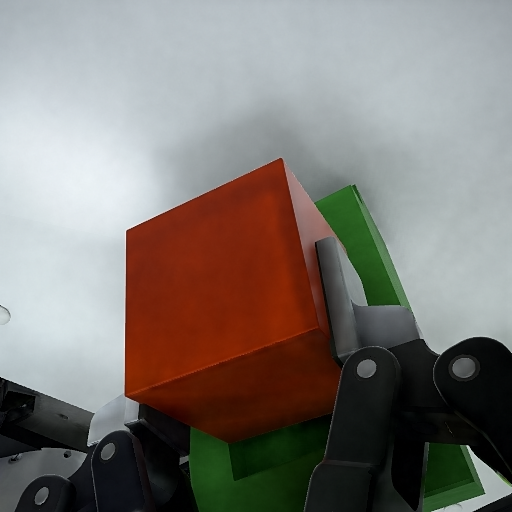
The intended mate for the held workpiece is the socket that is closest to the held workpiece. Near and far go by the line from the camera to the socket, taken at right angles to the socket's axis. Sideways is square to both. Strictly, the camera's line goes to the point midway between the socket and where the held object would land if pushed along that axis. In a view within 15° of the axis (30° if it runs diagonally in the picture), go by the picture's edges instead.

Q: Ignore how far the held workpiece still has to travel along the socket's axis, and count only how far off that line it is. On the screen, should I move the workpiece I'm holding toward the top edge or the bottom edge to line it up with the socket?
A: bottom
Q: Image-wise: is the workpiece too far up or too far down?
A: Too far up
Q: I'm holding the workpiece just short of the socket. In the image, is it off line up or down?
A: up
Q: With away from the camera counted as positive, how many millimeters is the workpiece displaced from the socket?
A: 4.0 mm
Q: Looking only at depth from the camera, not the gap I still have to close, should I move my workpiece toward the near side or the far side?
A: Toward the near side.
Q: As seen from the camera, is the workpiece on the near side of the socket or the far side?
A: far
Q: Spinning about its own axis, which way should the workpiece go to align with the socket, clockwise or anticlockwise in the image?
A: It should go anticlockwise.
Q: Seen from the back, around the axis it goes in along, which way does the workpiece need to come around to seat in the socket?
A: Counterclockwise
